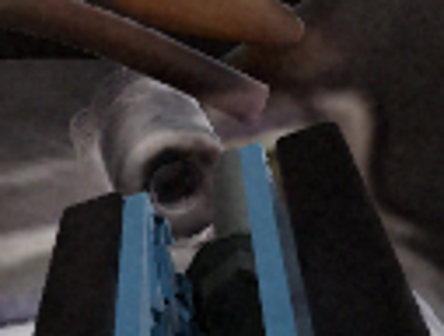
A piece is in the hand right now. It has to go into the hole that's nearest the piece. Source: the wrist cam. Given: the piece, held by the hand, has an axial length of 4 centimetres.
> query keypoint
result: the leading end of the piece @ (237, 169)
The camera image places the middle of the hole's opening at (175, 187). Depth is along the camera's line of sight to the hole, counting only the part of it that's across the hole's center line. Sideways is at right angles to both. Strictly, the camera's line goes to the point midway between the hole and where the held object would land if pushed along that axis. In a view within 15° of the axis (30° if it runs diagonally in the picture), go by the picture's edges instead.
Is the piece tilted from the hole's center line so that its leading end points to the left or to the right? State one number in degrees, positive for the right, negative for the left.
8
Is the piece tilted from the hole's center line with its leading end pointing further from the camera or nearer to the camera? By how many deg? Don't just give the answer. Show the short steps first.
If it were straight, the piece would be seen about 26° from end-on
It's seen about 19° from end-on
Its tail end leans 26 - 19 = 7° nearer to the camera, so its leading end points further from the camera
Answer: further, 7°
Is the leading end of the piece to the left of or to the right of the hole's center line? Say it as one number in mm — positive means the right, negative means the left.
7.5
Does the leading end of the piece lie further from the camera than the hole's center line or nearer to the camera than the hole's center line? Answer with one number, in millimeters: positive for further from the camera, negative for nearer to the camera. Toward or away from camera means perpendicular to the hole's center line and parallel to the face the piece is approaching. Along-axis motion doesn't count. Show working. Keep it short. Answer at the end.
Leading end at (237, 169), hole at (175, 187)
Gap along the axis ≈ 10.9 mm
Pushed straight in, it lands at (219, 134)
Its miss has a component of 29.2 px nearer to the camera
Scale that way ≈ 7.39 px/mm
Offset = 29.2 / 7.39 = 4.0 mm
Answer: -4.0
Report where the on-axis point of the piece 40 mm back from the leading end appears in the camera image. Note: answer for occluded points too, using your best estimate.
(249, 315)
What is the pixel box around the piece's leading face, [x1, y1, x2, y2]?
[212, 145, 263, 193]
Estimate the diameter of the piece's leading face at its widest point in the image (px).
52 px
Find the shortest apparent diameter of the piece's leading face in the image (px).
48 px
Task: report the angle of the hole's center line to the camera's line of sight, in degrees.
26°
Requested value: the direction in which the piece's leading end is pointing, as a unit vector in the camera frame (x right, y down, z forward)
[-0.03, -0.28, 0.96]
